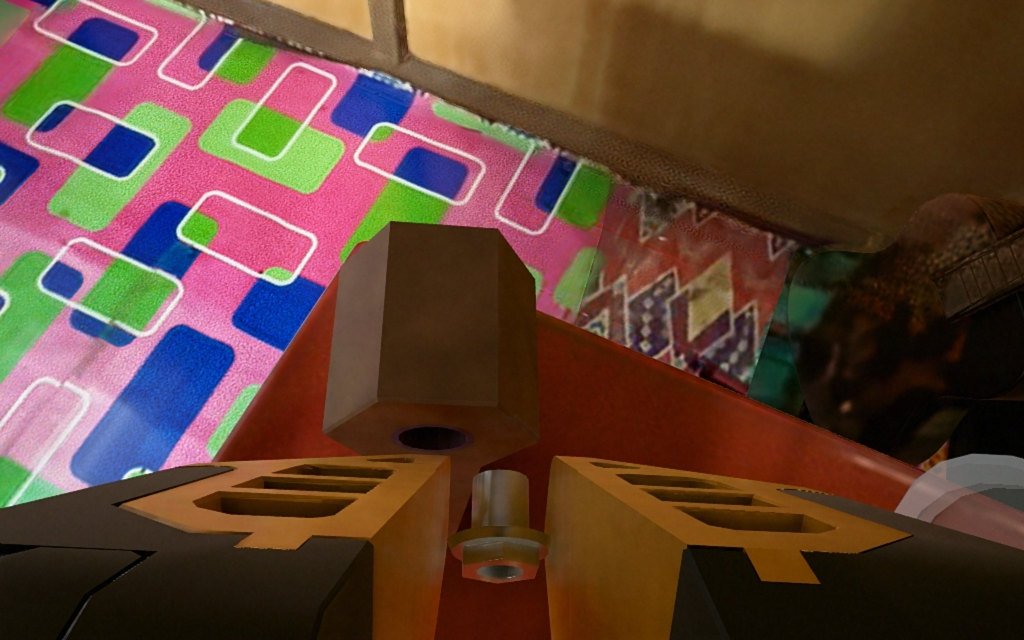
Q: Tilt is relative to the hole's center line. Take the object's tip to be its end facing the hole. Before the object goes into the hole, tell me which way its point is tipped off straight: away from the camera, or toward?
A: Away

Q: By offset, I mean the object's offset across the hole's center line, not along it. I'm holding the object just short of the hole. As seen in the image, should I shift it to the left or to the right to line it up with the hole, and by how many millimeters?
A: To the left, 9.9 mm

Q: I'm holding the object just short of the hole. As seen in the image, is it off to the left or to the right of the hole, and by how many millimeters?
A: To the right, 9.9 mm

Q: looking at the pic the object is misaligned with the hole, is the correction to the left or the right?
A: to the left
